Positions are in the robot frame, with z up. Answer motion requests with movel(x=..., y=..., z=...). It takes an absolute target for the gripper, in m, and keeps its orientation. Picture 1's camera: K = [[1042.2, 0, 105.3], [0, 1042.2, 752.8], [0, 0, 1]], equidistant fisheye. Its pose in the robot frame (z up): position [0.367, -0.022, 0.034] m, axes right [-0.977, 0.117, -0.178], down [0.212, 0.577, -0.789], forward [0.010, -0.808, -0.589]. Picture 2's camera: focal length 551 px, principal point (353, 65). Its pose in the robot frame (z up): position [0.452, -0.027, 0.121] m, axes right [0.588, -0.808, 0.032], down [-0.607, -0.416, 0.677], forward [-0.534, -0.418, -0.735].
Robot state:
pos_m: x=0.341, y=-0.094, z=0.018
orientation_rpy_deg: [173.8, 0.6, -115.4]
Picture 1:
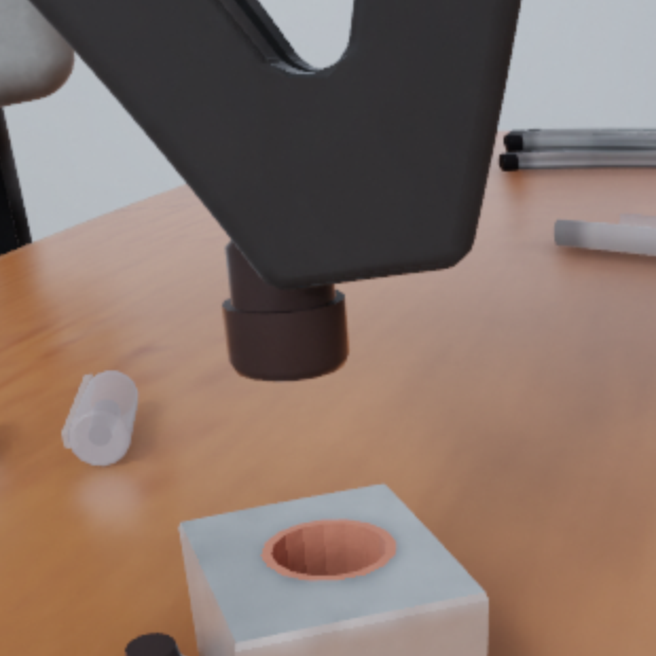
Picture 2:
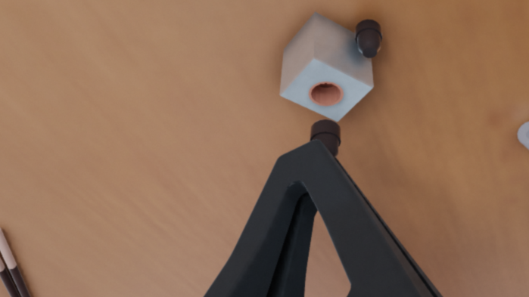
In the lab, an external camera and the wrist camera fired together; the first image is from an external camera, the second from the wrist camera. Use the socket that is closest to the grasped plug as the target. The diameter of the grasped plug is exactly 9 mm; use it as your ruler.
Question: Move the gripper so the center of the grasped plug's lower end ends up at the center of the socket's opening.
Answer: movel(x=0.339, y=-0.095, z=0.002)
